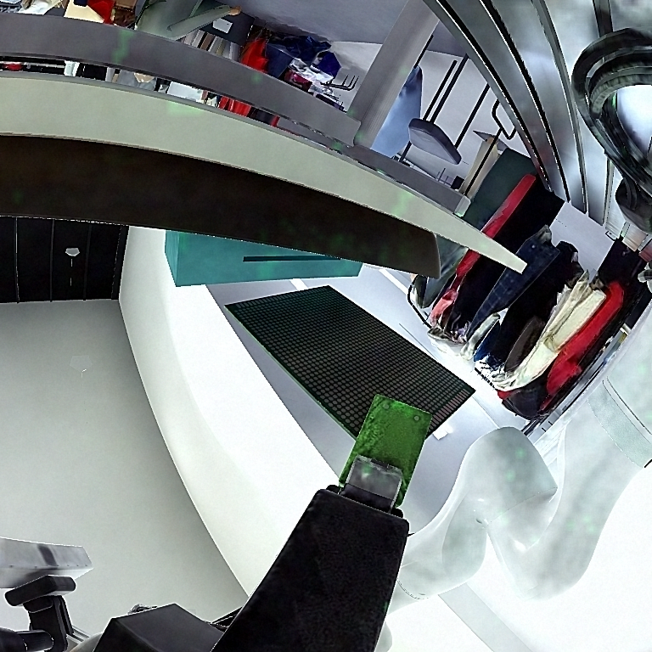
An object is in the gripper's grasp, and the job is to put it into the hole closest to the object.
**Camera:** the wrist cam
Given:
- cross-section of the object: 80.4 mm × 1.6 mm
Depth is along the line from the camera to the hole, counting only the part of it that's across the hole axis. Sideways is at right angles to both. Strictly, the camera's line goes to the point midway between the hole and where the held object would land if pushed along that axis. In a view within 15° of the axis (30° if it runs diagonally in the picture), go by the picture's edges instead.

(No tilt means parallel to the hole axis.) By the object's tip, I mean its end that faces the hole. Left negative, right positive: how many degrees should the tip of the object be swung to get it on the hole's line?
10.1°
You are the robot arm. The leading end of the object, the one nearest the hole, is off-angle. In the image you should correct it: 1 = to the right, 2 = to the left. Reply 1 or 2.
1
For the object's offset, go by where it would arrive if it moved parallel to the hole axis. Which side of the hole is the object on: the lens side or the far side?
the lens side
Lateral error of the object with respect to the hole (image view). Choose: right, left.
Left
